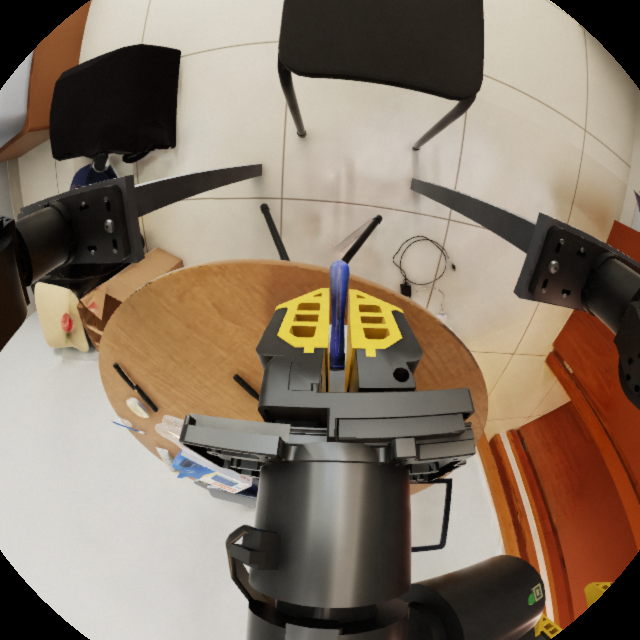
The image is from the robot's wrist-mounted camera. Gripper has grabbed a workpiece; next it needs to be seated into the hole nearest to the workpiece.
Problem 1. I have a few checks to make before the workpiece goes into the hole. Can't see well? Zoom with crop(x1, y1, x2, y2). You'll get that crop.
crop(280, 280, 380, 380)
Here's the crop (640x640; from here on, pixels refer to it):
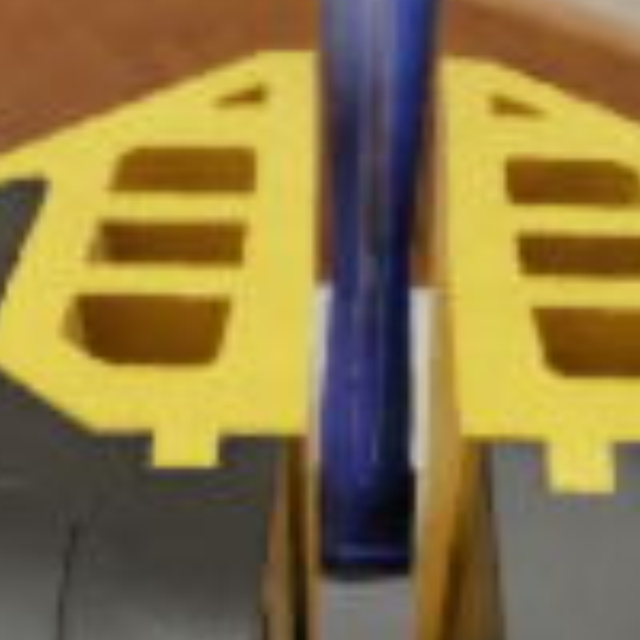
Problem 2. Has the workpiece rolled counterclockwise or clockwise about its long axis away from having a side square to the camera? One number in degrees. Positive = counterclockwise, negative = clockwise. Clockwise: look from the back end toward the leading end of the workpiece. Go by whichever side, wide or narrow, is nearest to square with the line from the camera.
0
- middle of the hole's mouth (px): (356, 564)
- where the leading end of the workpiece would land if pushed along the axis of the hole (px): (360, 564)
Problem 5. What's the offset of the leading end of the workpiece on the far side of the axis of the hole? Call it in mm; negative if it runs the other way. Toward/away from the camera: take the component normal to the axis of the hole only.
0
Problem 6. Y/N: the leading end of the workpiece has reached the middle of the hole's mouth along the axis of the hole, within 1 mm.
yes
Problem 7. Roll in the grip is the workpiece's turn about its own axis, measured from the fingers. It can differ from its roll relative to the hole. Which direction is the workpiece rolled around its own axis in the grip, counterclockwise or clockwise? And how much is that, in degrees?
clockwise, 1°
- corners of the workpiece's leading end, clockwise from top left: (310, 552), (412, 556), (412, 575), (308, 571)
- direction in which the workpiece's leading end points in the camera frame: [0.01, 0.81, 0.58]
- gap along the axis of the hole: 0 mm
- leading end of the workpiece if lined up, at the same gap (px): (356, 563)
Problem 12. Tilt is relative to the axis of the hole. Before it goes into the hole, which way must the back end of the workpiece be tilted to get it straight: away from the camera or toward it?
The back end must be tilted 2° away from the camera.
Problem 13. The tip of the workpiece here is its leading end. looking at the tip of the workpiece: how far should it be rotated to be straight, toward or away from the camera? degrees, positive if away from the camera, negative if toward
-2°
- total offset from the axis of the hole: 1 mm
